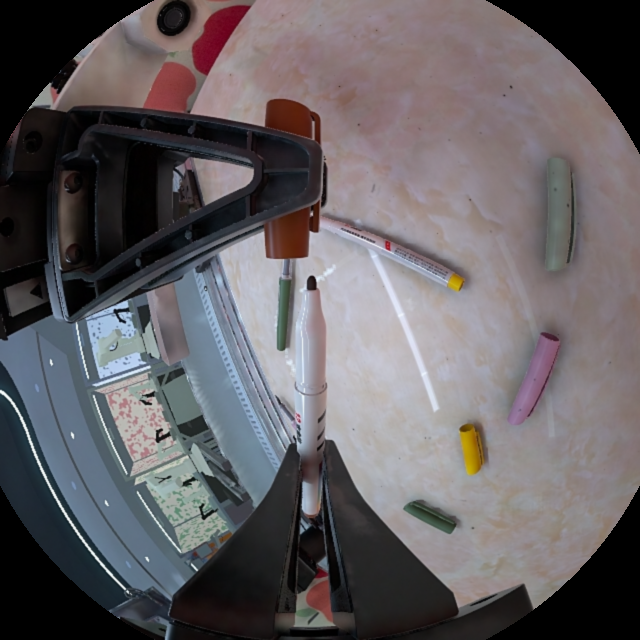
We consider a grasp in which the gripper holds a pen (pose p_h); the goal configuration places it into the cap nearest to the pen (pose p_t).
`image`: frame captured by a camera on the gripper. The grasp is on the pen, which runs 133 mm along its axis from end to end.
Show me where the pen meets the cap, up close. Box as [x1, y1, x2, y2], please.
[230, 250, 390, 410]
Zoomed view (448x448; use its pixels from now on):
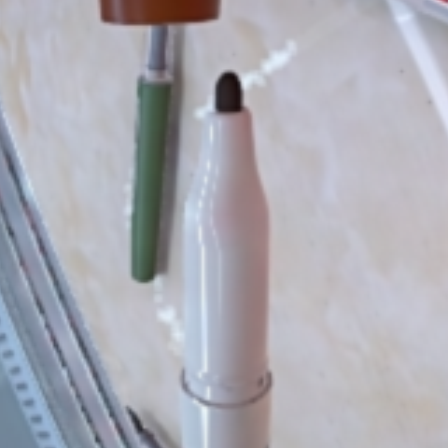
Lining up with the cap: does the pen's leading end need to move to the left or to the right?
left
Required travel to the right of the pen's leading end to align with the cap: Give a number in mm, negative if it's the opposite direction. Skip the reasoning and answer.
-6.0
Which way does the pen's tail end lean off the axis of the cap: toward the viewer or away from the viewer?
away
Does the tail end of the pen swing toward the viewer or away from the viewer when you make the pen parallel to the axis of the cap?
toward
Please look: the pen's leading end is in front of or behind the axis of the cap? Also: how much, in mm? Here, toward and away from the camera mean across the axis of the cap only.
Unclear from this view: somewhere between 7.0 mm in front and 4.0 mm behind. A closer look or another angle would help.
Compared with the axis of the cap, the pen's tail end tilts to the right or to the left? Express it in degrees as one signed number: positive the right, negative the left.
0
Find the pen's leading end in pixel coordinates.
(229, 71)
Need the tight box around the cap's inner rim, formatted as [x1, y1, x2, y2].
[108, 15, 212, 24]
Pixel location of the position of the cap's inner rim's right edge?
(213, 18)
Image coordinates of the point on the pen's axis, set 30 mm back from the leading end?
(226, 356)
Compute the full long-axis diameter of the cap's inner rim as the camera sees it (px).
104 px
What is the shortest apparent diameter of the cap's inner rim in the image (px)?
9 px
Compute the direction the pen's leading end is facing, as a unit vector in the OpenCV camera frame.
[0.02, -0.91, -0.41]
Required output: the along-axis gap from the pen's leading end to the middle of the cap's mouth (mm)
4.2 mm
